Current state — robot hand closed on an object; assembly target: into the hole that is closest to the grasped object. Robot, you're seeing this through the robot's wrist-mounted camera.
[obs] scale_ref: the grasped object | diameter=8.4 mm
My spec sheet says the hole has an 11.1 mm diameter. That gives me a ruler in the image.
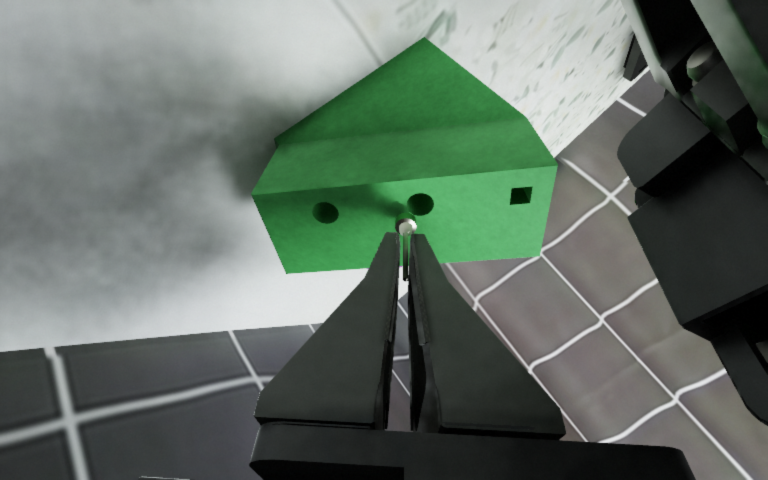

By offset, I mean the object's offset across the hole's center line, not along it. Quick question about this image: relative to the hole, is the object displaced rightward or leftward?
It's displaced leftward.
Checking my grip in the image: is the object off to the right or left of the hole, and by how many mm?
Left, 6 mm
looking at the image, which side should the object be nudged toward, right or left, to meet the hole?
right
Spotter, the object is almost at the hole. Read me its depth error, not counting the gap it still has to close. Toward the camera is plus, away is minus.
-4 mm
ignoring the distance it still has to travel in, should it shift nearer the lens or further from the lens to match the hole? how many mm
nearer the lens, 4 mm
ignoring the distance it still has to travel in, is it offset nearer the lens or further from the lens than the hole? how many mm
further from the lens, 4 mm
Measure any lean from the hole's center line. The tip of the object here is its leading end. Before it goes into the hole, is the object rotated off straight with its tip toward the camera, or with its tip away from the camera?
It's rotated with its tip away from the camera.
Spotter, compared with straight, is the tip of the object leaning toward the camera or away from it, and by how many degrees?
Away from the camera, 3°
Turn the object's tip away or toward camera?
toward
